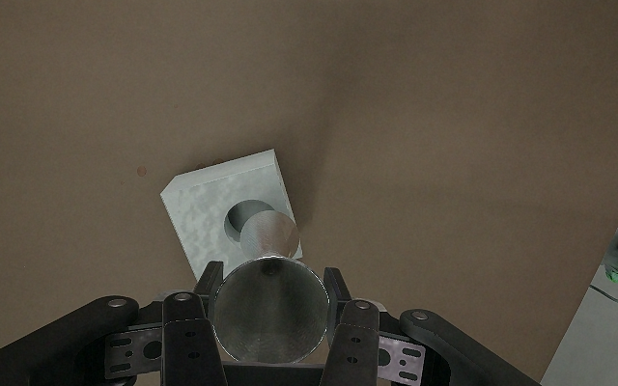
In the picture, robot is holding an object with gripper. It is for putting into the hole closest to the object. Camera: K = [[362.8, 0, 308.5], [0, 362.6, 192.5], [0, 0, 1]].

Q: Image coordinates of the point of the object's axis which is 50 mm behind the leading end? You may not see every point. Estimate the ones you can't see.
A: (270, 261)
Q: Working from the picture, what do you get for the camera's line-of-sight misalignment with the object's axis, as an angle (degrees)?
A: 15°
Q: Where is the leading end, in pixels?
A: (270, 239)
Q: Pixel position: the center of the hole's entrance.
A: (252, 225)
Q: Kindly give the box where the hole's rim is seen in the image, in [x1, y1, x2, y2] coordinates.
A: [224, 199, 280, 250]
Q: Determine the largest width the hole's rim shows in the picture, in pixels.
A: 56 px
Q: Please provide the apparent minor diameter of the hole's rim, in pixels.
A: 51 px
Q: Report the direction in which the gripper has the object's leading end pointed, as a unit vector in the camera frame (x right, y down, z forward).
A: [-0.11, -0.13, 0.98]
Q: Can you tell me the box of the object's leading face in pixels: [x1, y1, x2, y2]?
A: [240, 210, 299, 267]
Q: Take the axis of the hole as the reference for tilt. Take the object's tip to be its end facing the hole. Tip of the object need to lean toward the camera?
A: Yes
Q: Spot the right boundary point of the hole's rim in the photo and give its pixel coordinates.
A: (280, 226)
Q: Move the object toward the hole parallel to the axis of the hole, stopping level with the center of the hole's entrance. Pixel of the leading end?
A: (269, 224)
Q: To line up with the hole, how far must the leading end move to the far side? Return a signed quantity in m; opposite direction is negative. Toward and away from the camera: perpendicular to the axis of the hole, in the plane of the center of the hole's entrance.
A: 0.0015
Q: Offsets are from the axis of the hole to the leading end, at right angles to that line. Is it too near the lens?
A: Yes
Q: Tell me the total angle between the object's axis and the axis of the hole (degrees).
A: 12°
